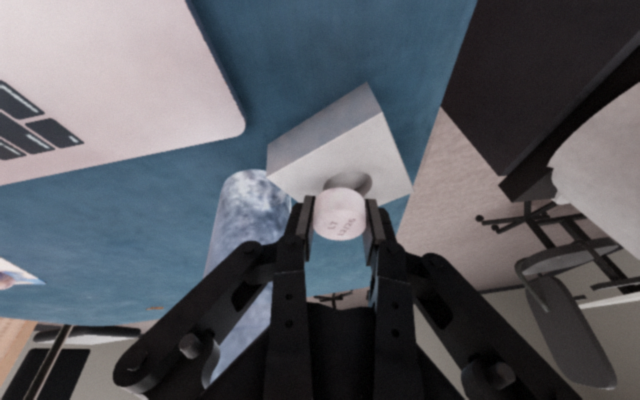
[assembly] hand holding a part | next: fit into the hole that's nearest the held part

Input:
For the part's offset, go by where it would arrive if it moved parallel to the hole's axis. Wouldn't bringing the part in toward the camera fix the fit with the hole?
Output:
No

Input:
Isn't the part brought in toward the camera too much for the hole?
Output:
Yes

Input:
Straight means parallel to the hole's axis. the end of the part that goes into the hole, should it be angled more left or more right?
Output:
left

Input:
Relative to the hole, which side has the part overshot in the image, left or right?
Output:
Left

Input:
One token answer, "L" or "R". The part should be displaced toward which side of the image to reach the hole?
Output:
R

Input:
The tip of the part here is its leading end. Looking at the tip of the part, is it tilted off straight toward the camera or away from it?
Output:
Away
